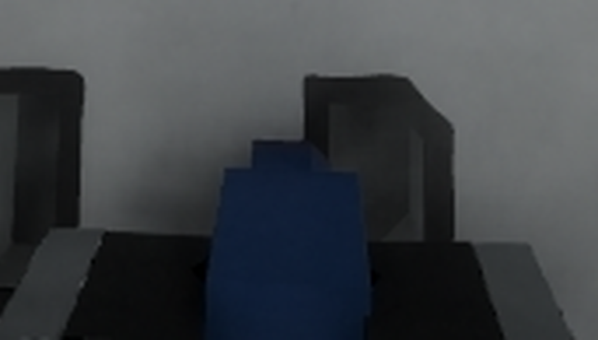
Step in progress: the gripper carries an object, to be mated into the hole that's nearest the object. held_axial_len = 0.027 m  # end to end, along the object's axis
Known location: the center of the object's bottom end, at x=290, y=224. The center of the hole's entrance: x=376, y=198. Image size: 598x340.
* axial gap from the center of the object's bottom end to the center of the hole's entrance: 1 mm
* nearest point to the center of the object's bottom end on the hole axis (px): x=377, y=203
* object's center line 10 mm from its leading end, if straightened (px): x=290, y=271
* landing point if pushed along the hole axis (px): x=290, y=219
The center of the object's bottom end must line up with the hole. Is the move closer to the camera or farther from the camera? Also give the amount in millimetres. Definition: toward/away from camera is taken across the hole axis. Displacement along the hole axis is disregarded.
1 mm closer
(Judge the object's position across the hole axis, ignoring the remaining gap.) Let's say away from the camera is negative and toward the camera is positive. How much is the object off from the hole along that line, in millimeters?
-1 mm
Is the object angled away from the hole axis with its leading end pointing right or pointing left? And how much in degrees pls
2 degrees right
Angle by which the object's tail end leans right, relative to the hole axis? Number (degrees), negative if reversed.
-2
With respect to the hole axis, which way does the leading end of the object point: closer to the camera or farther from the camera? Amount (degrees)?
7 degrees closer
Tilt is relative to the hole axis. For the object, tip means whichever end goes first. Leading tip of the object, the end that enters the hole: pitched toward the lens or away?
Toward the lens
